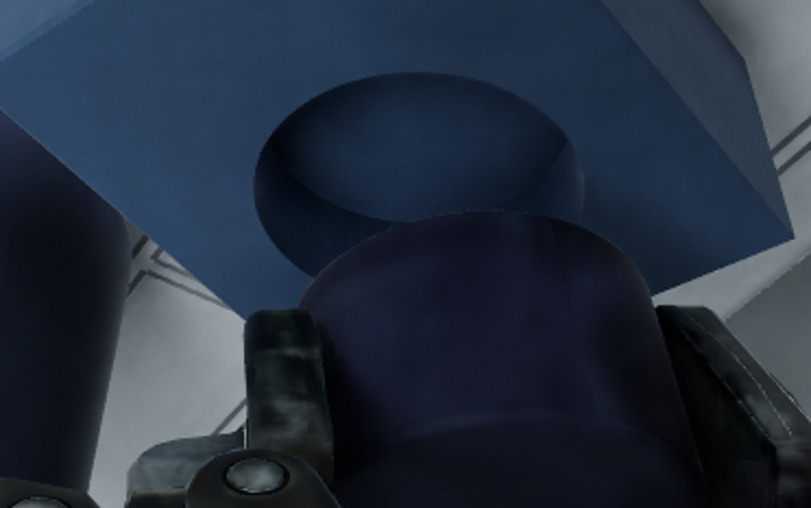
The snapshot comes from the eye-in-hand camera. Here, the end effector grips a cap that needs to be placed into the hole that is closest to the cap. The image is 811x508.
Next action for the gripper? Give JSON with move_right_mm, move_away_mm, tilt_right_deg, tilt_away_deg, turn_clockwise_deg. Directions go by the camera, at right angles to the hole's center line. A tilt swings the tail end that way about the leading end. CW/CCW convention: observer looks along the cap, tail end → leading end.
{"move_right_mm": -6.0, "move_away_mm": 0.9, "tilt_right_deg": -6, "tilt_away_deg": -3, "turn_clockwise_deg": 0}
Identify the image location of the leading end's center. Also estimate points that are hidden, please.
(467, 325)
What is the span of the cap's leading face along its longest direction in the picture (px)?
361
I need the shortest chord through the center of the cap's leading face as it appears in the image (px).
218
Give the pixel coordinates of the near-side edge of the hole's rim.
(411, 72)
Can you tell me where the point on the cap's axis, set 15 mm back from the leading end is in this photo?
(486, 433)
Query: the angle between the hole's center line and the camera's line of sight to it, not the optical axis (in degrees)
45
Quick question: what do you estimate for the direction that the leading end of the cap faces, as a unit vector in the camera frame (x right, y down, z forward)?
[0.01, -0.67, 0.74]
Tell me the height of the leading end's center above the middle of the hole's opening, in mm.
23
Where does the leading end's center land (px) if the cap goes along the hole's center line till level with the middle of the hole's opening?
(462, 192)
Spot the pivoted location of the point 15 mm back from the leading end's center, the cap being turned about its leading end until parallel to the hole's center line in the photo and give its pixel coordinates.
(472, 429)
